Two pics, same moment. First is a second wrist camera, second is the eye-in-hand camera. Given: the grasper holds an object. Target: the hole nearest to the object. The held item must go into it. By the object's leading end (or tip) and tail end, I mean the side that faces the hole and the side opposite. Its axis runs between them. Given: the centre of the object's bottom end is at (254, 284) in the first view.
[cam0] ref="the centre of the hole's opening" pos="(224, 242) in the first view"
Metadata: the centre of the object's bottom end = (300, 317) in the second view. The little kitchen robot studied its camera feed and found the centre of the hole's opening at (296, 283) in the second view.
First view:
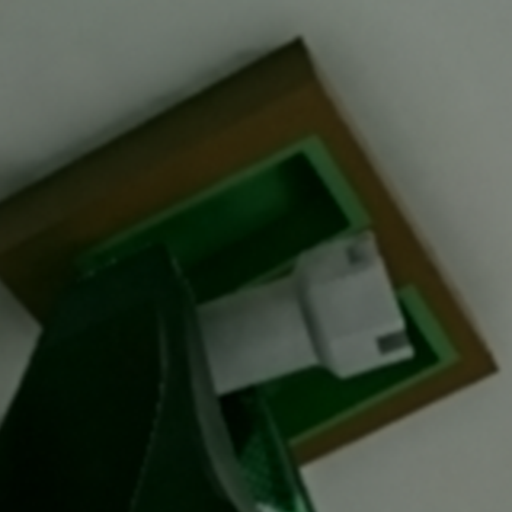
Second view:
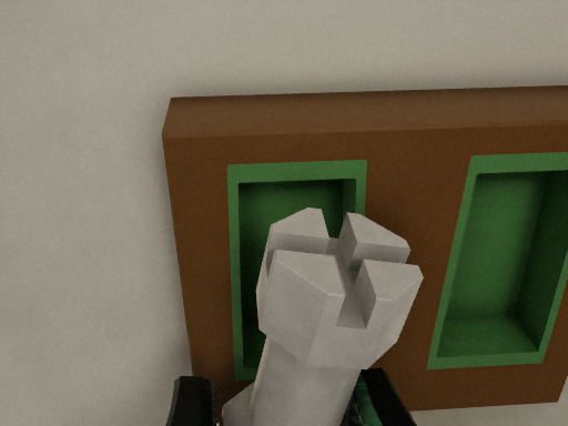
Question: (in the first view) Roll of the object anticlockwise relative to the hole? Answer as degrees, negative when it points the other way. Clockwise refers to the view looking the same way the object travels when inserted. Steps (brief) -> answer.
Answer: Across its leading end, its midline runs from (135, 322) to (373, 246)
Matched to the hole, that would run from (147, 339) to (364, 227)
So it's rolled about 12° clockwise
=> -12
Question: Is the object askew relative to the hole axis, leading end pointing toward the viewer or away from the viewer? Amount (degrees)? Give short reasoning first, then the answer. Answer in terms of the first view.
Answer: Leading end at (254, 284)
20 mm back along its center line: (271, 374)
If it were straight, that would be at (270, 372)
The difference has a component of 2.0 px away from the viewer
At about 4.68 px/mm, that's 2.0 / 4.68 = 0.4 mm
Its tail end leans asin(0.4 / 20) = 1° that way, so its leading end points toward the viewer
=> toward, 1°
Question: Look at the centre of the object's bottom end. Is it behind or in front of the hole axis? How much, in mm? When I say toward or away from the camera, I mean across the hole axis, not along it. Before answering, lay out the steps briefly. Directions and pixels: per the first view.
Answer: The first view: leading end at (254, 284), hole at (224, 242)
The second view: leading end at (300, 317), hole at (296, 283)
Let g be the gap along the axis, d the offset away from the first view's camera, and s the offset to the right in the first view
s ≈ 4.1 mm
In the first view it looks 7.8 mm out along the axis: 0.64 g + 0.77 d - 0.01 s = 7.8
In the second view it looks -0.1 mm across the axis (right is positive): 0.88 d + 0.47 s = -0.1
Solving: g = 15.0 mm, d = -2.3 mm
=> in front, 2.3 mm
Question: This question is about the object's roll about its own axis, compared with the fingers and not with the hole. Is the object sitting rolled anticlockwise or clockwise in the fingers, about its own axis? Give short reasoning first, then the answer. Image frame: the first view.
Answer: Across its leading end, its midline runs from (135, 322) to (373, 246)
Square in the fingers, that would run from (144, 336) to (366, 230)
So it's rolled about 10° clockwise
=> clockwise
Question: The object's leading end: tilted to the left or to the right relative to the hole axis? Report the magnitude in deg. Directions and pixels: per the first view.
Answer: 0°
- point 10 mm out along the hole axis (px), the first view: (230, 278)
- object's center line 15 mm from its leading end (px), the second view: (312, 386)
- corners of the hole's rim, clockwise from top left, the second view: (231, 183), (362, 178), (348, 362), (243, 368)
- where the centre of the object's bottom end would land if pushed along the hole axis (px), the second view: (293, 264)
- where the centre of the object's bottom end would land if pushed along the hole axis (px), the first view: (243, 229)
